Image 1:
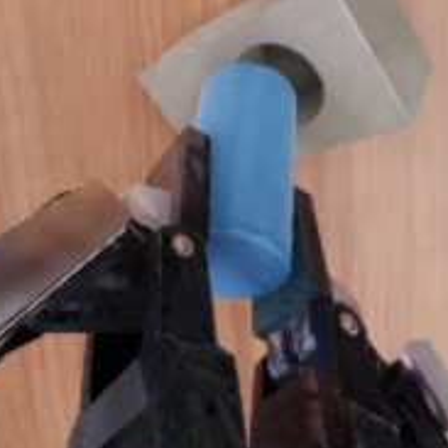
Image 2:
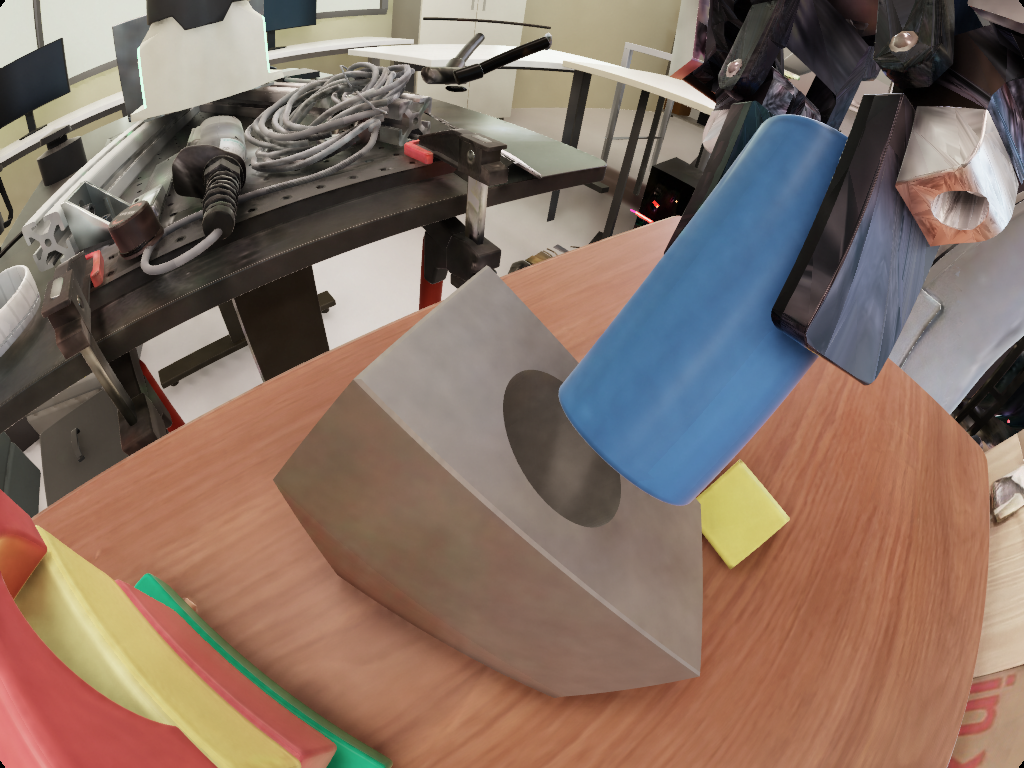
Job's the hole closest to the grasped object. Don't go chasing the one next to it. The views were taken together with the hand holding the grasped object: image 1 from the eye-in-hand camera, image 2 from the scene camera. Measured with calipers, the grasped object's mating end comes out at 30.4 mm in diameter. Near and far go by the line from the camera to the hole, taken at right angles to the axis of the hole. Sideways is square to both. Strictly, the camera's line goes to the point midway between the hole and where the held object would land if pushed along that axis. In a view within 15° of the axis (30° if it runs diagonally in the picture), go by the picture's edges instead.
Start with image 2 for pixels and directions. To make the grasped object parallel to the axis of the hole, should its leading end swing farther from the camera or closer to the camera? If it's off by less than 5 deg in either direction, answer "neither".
farther

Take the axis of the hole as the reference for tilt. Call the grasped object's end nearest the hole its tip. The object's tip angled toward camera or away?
toward

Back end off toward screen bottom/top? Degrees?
Toward screen top, 19°

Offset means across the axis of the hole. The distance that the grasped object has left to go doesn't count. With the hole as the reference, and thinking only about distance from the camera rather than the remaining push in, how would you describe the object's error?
Closer to the camera than the target

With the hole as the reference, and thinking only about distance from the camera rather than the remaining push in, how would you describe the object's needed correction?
Further from the camera
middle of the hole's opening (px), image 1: (276, 87)
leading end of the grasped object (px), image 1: (248, 99)
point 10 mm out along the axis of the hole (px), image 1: (264, 103)
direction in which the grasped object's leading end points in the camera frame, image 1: [0.09, -0.67, 0.73]
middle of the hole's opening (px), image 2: (568, 445)
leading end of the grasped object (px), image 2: (625, 444)
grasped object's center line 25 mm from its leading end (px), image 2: (719, 331)
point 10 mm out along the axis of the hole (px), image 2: (610, 420)
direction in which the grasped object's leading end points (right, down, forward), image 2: [-0.57, 0.76, 0.32]
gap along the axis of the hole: 10.7 mm
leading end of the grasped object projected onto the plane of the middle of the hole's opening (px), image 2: (578, 470)
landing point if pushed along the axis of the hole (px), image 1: (262, 82)
